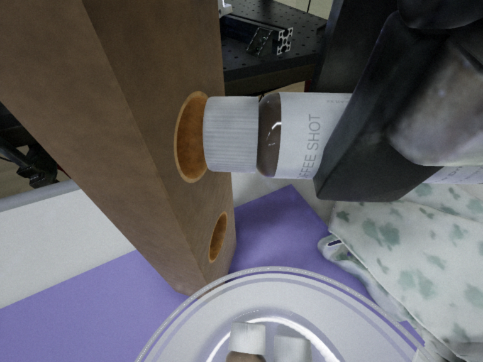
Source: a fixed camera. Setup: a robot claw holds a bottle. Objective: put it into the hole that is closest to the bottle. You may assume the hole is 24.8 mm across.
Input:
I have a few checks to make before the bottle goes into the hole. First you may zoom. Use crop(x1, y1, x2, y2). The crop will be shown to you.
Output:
crop(130, 10, 390, 270)
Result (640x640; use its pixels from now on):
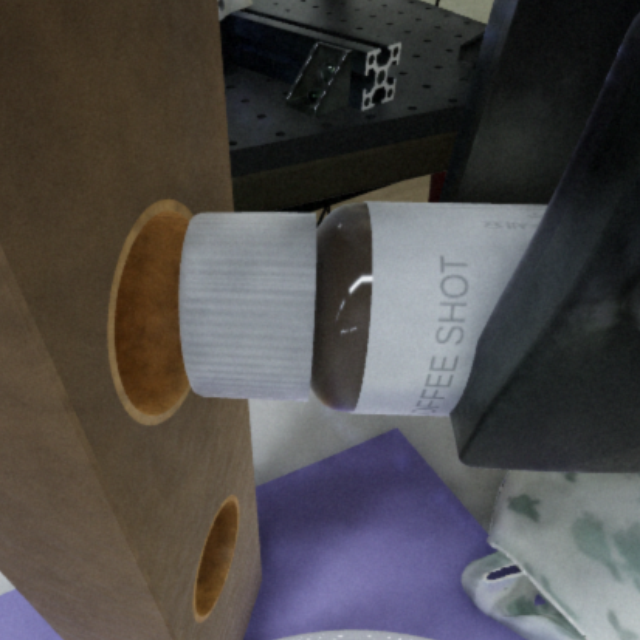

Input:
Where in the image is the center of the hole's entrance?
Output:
x=169, y=318

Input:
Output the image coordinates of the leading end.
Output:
x=197, y=308

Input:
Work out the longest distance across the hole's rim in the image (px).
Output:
206

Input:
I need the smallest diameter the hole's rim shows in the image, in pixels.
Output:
91

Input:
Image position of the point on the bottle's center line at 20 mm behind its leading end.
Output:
x=365, y=312

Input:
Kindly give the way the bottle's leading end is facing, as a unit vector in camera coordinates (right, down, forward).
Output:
[-1.00, -0.03, 0.03]

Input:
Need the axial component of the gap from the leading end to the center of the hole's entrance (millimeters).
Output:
4.1

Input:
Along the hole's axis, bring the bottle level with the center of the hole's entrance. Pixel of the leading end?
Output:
x=165, y=303

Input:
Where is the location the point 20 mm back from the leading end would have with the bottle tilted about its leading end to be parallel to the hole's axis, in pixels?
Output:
x=364, y=333

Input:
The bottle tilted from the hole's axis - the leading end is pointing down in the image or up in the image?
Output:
Down

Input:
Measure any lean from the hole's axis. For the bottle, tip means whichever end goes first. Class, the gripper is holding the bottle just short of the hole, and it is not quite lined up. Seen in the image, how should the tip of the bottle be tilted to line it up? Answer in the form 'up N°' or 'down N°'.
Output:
up 7°

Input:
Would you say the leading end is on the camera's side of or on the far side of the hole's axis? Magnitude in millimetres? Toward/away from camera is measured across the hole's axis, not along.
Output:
1.5 mm to the camera's side

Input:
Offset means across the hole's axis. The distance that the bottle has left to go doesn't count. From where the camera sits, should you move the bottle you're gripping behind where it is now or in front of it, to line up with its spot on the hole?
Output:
Behind

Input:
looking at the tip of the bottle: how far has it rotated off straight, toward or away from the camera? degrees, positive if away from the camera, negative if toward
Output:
-11°

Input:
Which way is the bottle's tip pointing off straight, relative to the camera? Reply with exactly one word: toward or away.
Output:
toward
